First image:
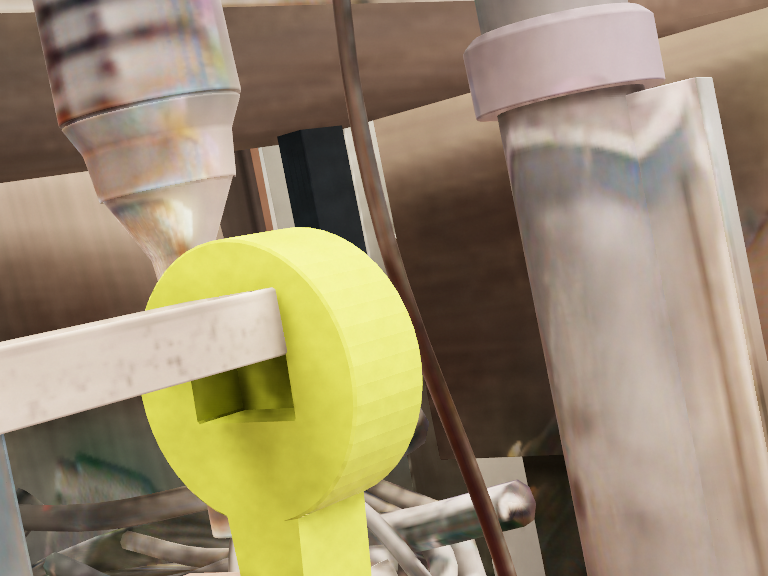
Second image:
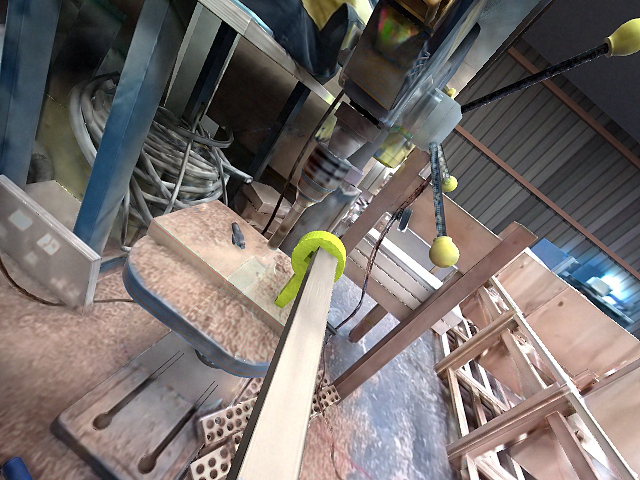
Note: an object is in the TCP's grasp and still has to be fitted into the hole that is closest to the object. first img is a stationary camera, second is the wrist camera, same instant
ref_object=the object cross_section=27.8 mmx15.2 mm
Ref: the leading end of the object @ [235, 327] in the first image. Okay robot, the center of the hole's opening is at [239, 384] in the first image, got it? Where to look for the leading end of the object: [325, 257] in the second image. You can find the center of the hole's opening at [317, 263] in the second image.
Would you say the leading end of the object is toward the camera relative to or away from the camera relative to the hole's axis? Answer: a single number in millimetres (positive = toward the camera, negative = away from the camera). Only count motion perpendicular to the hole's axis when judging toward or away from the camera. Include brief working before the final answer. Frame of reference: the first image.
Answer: The first image: leading end at [235, 327], hole at [239, 384]
The second image: leading end at [325, 257], hole at [317, 263]
Let g be the gap along the axis, d the offset away from the first image's camera, and s the offset downward in the first image
s ≈ -12.7 mm
In the first image it looks -2.6 mm out along the axis: 0.69 g + 0.72 d + 0.02 s = -2.6
In the second image it looks 6.2 mm across the axis (right is positive): -0.98 d - 0.22 s = 6.2
Solving: g = 0.2 mm, d = -3.5 mm
Answer: 3.5
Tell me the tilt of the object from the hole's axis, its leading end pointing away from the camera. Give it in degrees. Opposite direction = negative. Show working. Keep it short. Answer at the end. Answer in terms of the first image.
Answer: If it were straight, the object would be seen about 43° from end-on
It's seen about 42° from end-on
Its back end leans 43 - 42 = 1° toward the camera, so its leading end points away from the camera
Answer: 1
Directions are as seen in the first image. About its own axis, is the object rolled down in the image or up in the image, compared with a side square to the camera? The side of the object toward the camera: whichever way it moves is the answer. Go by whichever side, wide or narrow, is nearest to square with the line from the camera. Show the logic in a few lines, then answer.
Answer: Across its leading end, its midline runs from [229, 294] to [241, 360]
Square to the camera, that would run from [227, 294] to [243, 360]
So it's rolled about 4° down in the image
Answer: down
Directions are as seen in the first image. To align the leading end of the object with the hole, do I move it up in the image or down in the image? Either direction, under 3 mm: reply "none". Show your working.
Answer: Leading end at [235, 327], hole at [239, 384]
Gap along the axis ≈ 0.3 mm
Pushed straight in, it lands at [236, 327]
Its miss has a component of 55.7 px up in the image
Scale that way ≈ 4.39 px/mm
Offset = 55.7 / 4.39 = 12.7 mm
Answer: down
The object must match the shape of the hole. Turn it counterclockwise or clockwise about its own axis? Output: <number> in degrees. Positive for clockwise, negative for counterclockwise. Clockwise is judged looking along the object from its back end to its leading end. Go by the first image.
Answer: 3
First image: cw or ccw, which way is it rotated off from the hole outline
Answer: ccw
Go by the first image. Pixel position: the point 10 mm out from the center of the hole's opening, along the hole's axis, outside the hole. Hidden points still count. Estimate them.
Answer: [209, 392]
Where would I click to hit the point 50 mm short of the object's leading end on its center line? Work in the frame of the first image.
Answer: [70, 368]
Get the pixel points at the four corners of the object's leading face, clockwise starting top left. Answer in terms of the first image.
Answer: [185, 302], [275, 286], [288, 354], [197, 366]
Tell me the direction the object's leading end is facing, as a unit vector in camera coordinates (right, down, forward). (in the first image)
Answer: [0.58, -0.14, 0.81]
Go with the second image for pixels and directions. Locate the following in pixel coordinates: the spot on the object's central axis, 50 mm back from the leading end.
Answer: [319, 277]
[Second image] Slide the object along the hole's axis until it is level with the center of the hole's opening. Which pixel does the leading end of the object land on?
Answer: [325, 256]
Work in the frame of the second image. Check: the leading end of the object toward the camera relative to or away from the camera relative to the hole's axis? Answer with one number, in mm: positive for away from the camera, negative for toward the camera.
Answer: -11.5
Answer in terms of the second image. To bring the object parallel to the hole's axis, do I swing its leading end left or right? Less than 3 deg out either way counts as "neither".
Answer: neither
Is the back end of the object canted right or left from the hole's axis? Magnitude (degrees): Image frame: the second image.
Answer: right, 1 deg
